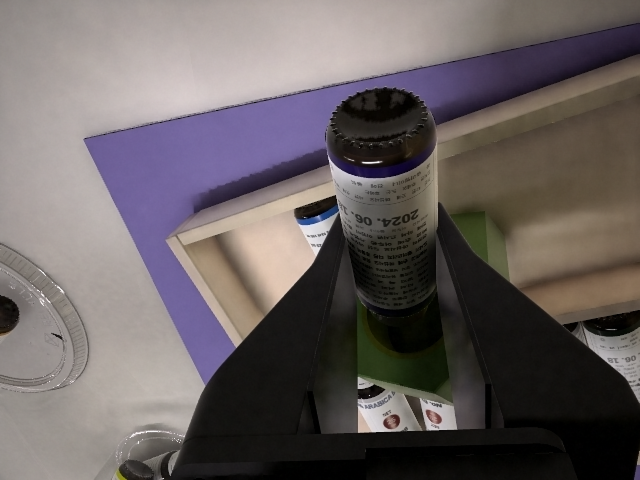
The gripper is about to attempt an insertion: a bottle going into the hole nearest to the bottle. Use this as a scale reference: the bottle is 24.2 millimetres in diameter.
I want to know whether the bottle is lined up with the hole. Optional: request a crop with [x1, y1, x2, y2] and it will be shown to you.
[140, 70, 530, 460]
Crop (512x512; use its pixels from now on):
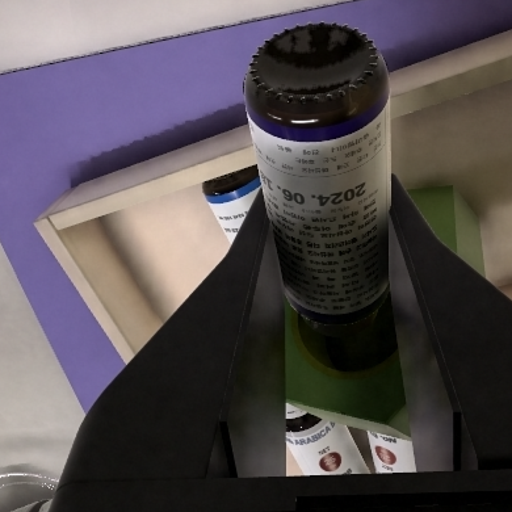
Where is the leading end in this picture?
(338, 303)
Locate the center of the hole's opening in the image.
(352, 312)
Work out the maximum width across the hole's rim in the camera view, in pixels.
120
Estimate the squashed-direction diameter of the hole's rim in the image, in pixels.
109
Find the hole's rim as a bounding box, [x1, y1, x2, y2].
[297, 256, 411, 371]
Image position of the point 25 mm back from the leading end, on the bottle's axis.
(331, 235)
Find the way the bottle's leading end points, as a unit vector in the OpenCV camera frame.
[0.16, 0.64, 0.75]
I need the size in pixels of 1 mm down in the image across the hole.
4.0
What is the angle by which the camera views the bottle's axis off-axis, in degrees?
33.8
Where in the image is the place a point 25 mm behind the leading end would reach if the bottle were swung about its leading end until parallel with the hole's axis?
(294, 267)
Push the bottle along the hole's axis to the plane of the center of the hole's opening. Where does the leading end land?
(348, 311)
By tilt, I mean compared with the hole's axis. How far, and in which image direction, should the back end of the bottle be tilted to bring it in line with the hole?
17.7° to the left
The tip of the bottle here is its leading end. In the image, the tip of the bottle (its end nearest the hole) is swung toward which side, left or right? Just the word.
left
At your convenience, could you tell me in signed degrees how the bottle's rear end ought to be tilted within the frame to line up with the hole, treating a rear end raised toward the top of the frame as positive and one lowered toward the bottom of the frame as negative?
-14.6°
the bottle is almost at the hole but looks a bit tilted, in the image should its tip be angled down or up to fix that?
its tip should be angled up.
